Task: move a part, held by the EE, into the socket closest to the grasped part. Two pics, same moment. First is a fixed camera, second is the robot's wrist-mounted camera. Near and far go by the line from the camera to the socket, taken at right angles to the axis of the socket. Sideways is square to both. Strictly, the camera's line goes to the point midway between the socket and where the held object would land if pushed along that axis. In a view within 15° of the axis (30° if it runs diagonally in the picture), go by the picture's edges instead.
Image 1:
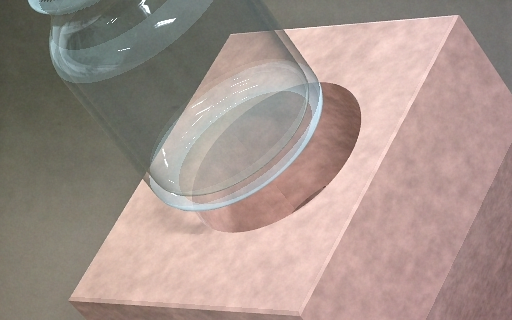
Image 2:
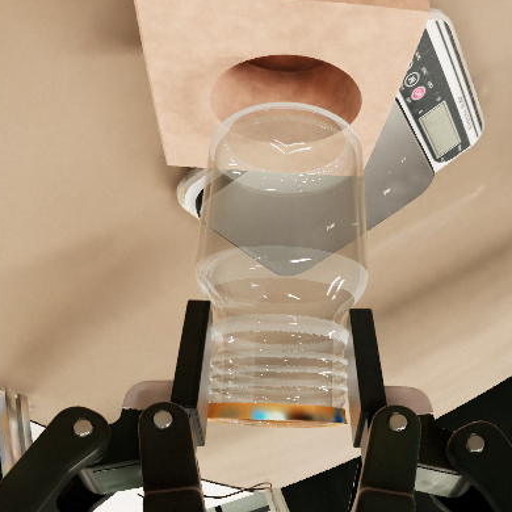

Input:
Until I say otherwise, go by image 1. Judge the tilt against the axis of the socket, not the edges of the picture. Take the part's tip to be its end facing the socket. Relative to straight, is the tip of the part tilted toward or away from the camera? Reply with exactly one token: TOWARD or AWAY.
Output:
TOWARD
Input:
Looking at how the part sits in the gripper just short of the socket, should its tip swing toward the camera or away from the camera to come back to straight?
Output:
Its tip should swing 3° away from the camera.
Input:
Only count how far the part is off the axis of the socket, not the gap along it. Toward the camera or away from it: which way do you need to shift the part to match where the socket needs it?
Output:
Away
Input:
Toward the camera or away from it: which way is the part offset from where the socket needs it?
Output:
Toward
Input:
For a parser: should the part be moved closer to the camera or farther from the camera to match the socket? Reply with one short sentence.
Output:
It should be moved farther from the camera.
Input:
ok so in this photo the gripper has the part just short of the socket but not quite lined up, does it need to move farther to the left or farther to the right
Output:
farther to the right
